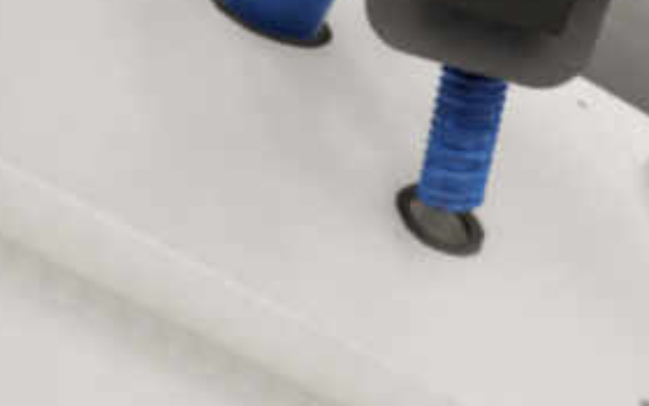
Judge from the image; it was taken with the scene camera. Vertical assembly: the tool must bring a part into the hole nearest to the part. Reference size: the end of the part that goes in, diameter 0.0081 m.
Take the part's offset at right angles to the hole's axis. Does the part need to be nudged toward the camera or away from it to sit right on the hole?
Away from it
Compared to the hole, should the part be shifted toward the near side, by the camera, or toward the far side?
Toward the far side, 3.0 mm.
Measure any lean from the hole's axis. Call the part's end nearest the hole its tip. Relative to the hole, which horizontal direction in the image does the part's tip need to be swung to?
Left
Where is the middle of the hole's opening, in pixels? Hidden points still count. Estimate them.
(440, 218)
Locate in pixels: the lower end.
(449, 197)
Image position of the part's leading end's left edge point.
(417, 188)
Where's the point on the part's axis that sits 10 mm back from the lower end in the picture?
(465, 120)
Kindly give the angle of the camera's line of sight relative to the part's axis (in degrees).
63.4
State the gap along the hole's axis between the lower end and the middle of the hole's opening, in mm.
4.8
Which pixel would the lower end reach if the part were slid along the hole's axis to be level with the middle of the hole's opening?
(430, 227)
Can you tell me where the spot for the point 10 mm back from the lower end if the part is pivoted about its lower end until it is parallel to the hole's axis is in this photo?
(491, 132)
